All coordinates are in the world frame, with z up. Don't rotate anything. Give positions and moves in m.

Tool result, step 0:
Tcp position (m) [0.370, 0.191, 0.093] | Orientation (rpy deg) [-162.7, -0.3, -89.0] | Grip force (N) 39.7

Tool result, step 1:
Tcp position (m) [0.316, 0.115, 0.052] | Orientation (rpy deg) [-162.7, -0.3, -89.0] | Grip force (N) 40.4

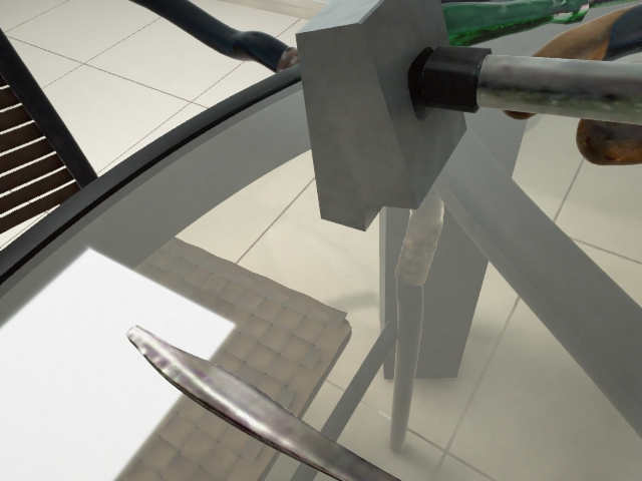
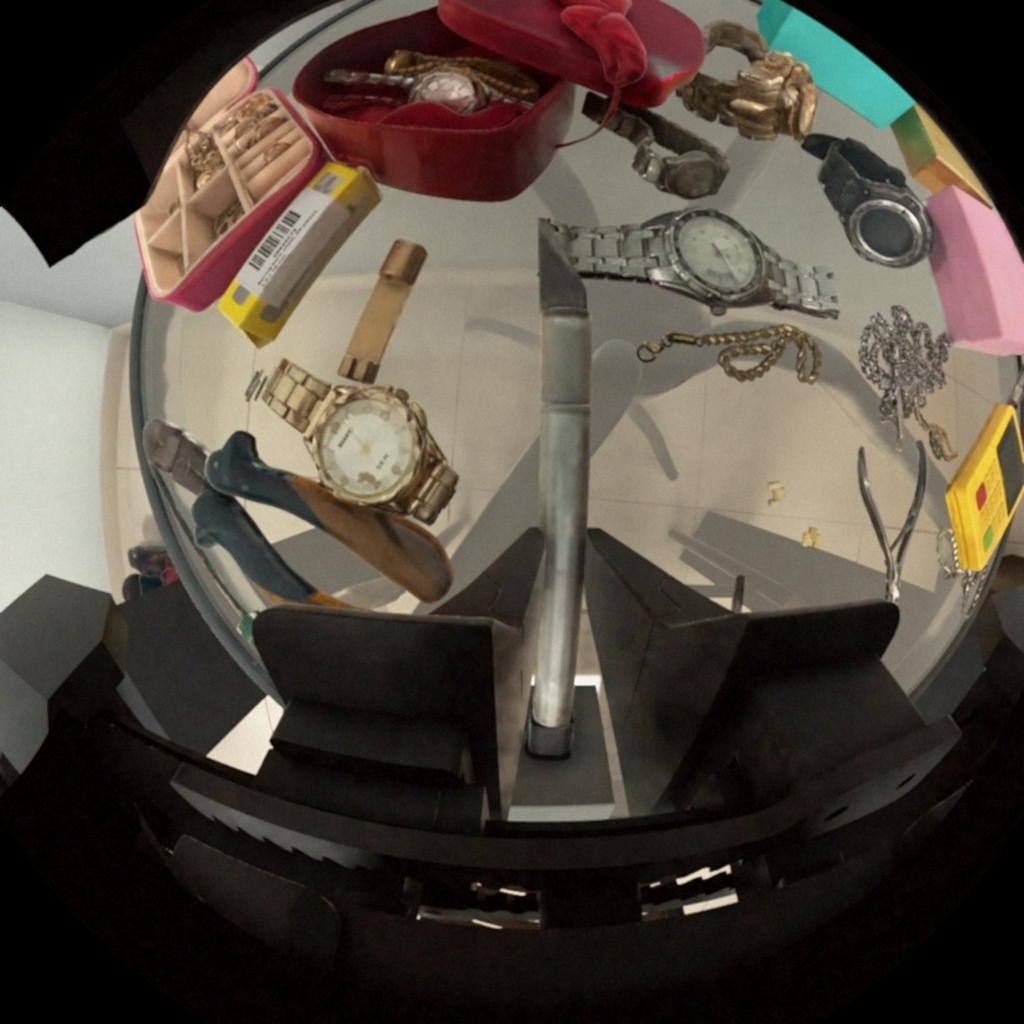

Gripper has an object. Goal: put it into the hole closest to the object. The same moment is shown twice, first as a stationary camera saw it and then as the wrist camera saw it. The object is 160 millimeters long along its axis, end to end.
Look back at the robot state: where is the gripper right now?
[0.316, 0.115, 0.052]
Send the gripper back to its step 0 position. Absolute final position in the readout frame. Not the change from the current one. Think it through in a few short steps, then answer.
Now at [0.316, 0.115, 0.052]
Move by [0.054, 0.076, 0.041]
x: 0.316 + 0.054 = 0.370
y: 0.115 + 0.076 = 0.191
z: 0.052 + 0.041 = 0.093
Final answer: [0.370, 0.191, 0.093]
